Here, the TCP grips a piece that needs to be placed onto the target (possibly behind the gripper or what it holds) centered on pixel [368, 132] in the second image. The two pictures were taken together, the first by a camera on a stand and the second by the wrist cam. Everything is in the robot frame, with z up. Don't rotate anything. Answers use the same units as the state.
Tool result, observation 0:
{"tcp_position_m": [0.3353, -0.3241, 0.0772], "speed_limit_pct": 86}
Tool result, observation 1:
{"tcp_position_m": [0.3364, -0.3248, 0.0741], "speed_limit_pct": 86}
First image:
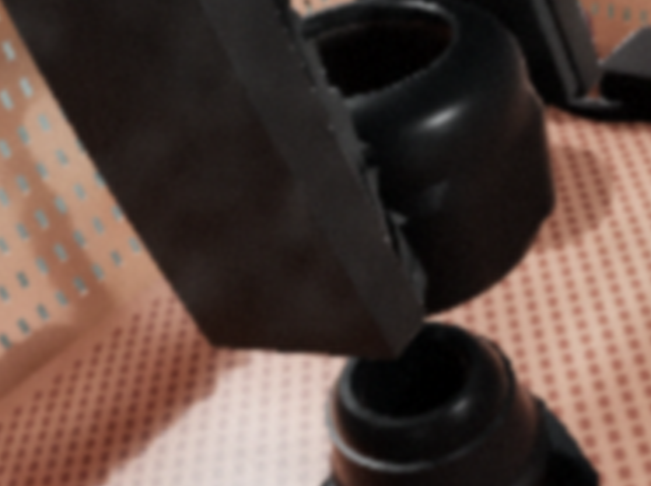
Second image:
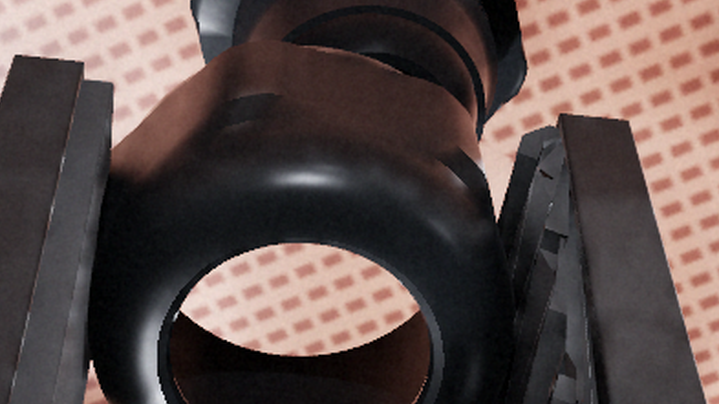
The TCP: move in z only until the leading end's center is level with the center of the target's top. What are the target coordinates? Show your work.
Now at [0.3364, -0.3248, 0.0741]
Move by [0.0000, 0.0000, -0.0184]
x: 0.3364 + 0.0000 = 0.3364
y: -0.3248 + 0.0000 = -0.3248
z: 0.0741 - 0.0184 = 0.0557
Answer: [0.3364, -0.3248, 0.0557]
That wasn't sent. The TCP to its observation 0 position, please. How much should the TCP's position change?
[-0.0011, 0.0007, 0.0031]
